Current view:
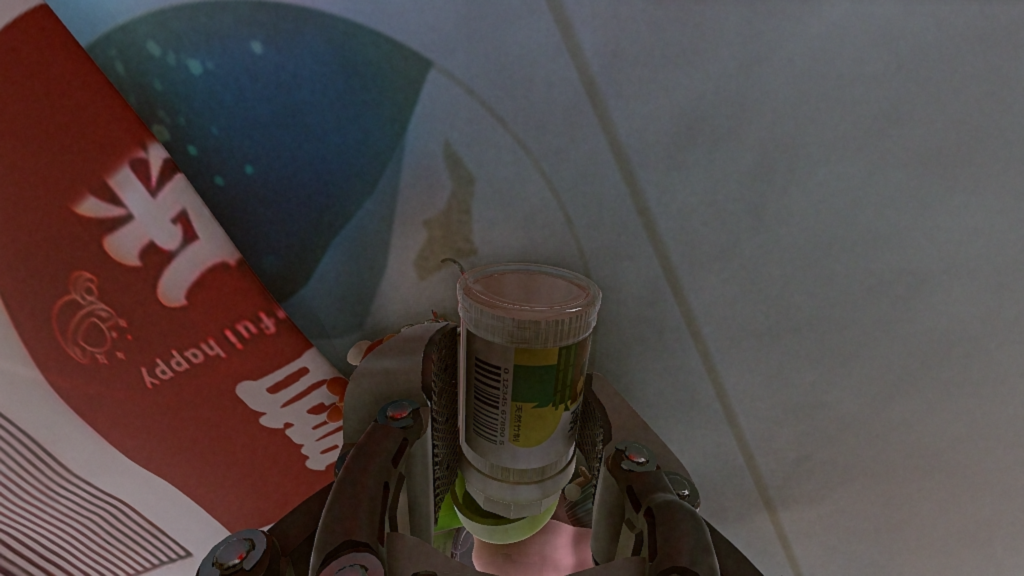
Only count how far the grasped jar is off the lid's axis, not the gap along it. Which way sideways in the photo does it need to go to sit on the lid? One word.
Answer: left
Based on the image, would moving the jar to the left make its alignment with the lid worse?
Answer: No
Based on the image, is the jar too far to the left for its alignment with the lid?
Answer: No
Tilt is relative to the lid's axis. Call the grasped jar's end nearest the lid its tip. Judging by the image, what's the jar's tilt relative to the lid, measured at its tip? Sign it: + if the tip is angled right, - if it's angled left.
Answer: -13°
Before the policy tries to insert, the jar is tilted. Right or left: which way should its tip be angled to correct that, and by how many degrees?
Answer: Right, 13 degrees
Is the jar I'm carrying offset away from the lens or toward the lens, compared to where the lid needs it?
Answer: It's offset toward the lens.
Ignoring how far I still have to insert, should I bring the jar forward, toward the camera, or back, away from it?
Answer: I should bring it back.
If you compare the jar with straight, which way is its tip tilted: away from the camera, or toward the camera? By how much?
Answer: Away from the camera, 3 degrees
